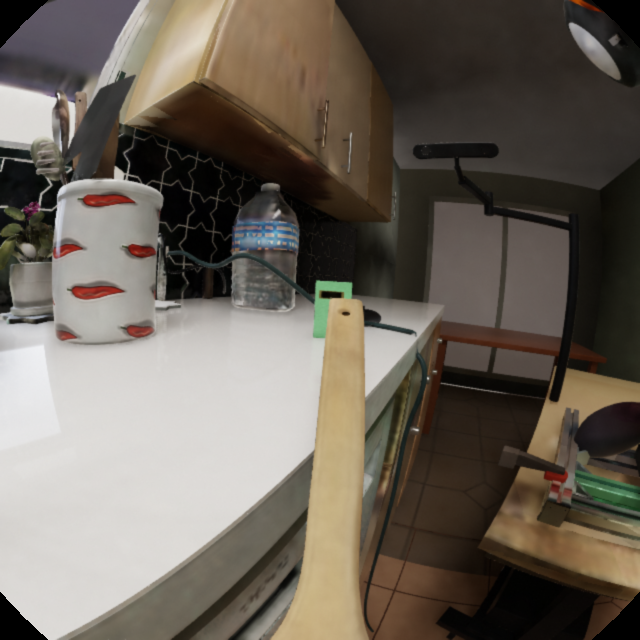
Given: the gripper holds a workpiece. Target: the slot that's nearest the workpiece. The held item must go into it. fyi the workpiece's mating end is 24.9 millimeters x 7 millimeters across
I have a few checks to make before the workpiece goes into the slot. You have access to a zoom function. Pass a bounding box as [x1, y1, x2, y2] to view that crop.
[260, 230, 400, 370]
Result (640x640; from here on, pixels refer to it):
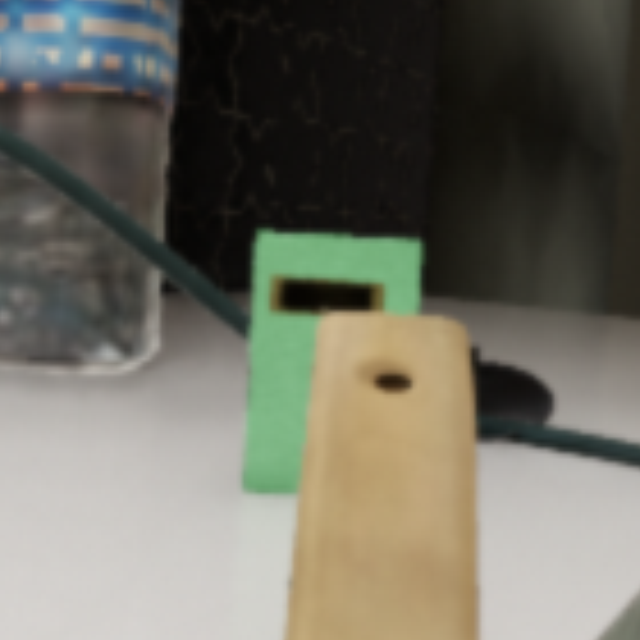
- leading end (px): (392, 328)
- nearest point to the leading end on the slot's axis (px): (390, 349)
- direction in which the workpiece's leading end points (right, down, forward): [0.09, -0.55, 0.83]

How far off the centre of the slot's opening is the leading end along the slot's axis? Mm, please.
Can't tell exactly from nearly end-on: probably 147 to 185 mm. A side view would help.
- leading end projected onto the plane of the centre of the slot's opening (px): (328, 284)
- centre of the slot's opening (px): (327, 297)

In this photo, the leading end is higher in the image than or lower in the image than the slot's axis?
higher

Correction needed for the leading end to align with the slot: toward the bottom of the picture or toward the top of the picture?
down

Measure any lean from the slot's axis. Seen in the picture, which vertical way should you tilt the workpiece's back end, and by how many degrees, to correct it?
Up, 25°
